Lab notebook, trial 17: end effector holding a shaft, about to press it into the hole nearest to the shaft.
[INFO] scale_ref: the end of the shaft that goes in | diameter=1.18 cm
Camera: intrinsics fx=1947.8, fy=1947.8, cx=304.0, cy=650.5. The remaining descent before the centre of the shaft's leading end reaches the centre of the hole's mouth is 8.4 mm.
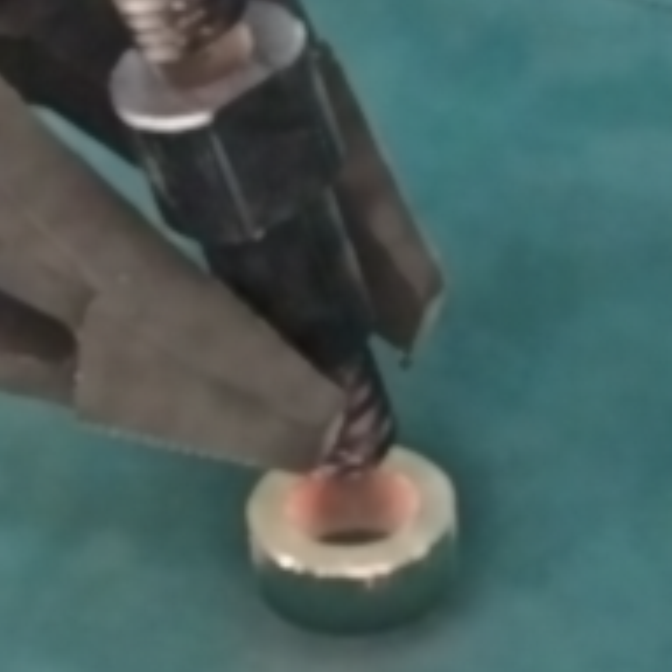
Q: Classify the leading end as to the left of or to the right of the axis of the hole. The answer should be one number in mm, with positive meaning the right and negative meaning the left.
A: 0
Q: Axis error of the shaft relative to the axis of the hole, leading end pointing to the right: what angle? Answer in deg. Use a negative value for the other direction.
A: 12
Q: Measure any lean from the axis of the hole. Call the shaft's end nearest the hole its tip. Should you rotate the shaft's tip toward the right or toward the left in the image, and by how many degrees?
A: Toward the left, 12°
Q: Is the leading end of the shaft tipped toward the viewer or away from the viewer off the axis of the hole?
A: Away
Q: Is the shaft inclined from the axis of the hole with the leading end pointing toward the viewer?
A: No
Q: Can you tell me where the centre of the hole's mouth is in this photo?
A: [351, 505]
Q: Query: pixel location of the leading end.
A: [349, 448]
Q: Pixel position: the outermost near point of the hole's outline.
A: [354, 546]
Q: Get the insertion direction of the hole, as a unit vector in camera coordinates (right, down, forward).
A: [0.07, 0.73, 0.68]
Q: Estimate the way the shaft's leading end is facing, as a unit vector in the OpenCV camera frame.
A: [0.28, 0.61, 0.74]
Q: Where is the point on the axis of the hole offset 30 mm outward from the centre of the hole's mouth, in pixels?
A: [335, 293]
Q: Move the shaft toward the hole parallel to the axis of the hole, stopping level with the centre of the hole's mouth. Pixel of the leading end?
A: [353, 504]
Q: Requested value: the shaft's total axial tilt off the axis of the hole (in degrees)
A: 14°
